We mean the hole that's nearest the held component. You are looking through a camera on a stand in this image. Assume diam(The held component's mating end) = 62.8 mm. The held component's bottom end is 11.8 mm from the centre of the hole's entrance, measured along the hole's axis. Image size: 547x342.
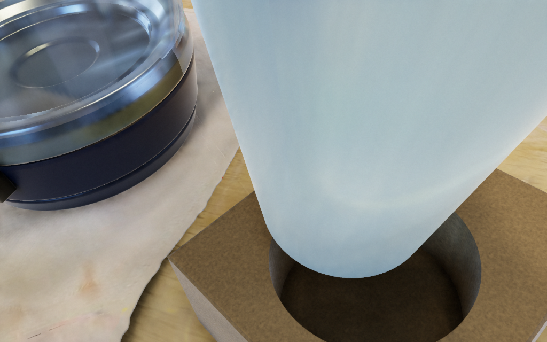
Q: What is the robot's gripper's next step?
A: Swing the held component's tail end 7° left and 8° to the far side, pivoting on its leading end. Shift the held component 8.7 mm right and 11.6 mm to the near side. Then guide it straight in.
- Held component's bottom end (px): [344, 200]
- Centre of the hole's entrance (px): [370, 252]
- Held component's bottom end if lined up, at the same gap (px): [371, 230]
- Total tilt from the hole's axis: 11°
